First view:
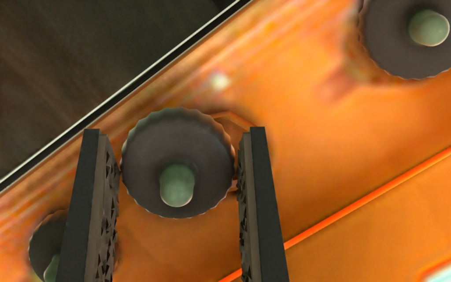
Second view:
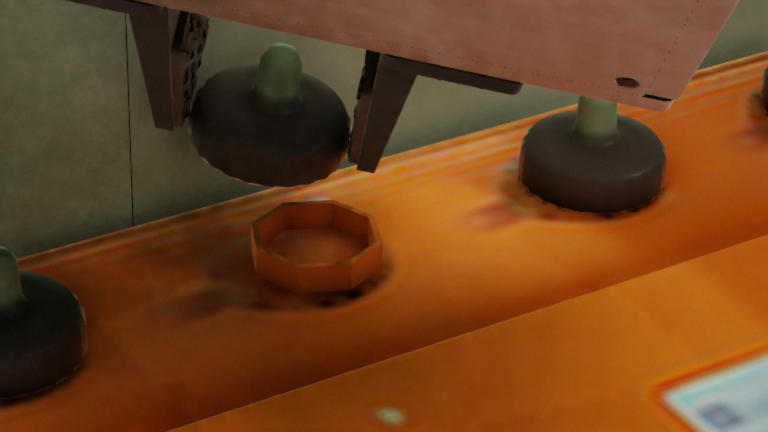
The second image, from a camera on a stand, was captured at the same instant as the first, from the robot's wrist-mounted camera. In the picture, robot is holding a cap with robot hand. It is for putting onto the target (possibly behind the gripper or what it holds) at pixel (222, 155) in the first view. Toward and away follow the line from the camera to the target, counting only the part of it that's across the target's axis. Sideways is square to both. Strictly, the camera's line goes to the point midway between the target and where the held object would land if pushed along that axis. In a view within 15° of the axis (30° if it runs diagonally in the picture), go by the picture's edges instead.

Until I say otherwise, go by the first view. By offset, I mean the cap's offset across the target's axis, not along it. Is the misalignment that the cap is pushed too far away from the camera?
No

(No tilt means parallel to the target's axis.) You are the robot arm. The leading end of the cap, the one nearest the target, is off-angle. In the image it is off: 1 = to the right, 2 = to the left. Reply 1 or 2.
2

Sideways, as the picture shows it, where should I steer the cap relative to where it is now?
Further right

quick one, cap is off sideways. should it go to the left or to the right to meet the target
to the right

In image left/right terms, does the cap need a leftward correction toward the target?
No
